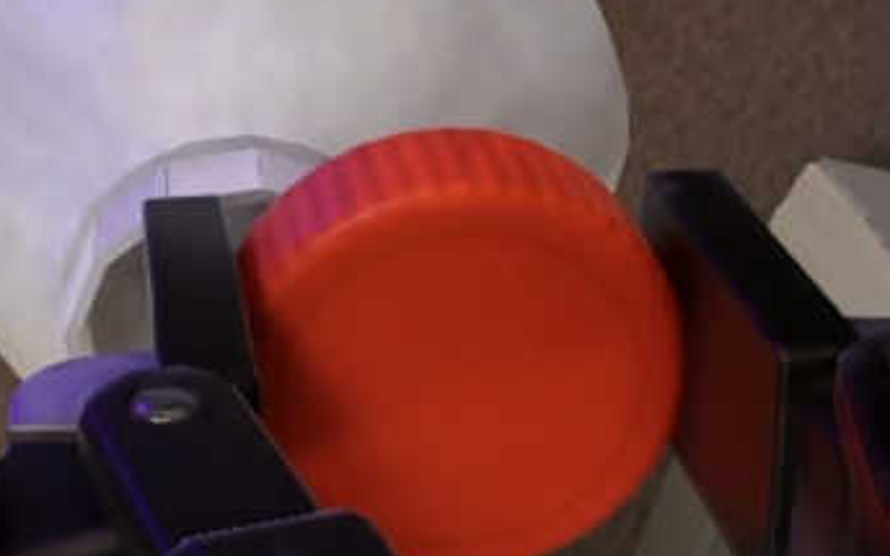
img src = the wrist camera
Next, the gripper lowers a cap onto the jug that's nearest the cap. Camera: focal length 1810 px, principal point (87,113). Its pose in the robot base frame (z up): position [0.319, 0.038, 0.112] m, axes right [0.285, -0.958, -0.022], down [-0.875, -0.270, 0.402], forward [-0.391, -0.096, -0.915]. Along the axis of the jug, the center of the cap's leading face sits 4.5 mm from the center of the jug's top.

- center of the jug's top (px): (241,349)
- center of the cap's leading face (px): (432,318)
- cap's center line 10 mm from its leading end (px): (452,376)
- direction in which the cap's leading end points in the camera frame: [0.00, -0.40, 0.92]
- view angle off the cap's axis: 32°
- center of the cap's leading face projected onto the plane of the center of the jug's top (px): (424,294)
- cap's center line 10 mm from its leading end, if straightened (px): (449,376)

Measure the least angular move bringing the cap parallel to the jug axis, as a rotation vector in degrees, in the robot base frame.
[-1, -1, 0]

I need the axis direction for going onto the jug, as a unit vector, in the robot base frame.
[0.00, 0.00, -1.00]

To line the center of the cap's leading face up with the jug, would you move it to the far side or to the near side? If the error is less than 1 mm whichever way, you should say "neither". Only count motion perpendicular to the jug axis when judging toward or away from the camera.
far side

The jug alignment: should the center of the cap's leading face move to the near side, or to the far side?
far side

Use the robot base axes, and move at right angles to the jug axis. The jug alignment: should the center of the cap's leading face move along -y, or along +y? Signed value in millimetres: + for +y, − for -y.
14.5
